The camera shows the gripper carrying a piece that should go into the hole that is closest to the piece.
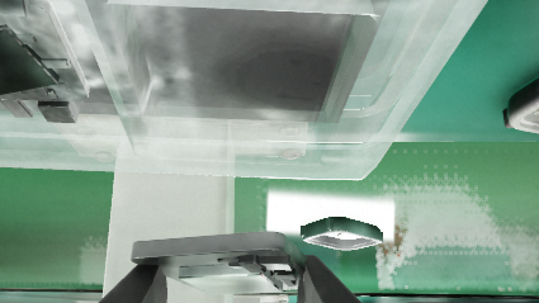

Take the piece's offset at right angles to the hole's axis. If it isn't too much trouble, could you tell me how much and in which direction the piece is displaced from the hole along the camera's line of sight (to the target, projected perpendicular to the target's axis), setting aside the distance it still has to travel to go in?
3 mm away from the camera

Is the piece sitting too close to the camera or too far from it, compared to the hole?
Too far
